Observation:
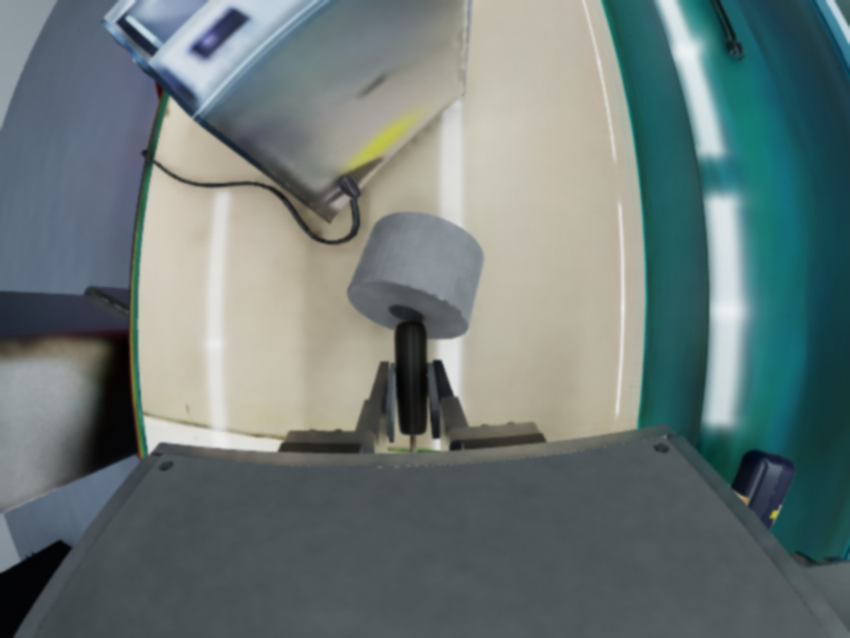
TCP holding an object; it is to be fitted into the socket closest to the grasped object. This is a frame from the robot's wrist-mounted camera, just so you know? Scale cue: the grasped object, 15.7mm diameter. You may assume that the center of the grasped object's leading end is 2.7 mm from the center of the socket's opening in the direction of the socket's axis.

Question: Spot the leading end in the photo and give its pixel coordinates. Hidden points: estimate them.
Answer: (410, 322)
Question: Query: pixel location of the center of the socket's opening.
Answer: (406, 314)
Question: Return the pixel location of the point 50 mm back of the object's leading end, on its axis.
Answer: (412, 427)
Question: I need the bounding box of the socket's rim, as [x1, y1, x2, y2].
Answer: [389, 305, 423, 321]
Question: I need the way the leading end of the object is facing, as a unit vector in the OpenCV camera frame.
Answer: [-0.03, -0.99, 0.16]
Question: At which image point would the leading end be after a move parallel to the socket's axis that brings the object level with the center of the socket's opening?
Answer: (411, 317)
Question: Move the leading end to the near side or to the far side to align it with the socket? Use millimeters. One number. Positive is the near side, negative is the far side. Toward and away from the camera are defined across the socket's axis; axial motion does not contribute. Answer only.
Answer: 2.0
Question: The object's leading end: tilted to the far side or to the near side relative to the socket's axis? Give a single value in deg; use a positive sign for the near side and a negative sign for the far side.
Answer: 11
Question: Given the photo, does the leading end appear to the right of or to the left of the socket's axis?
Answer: right
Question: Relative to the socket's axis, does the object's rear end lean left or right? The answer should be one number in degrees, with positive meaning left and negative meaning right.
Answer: -18
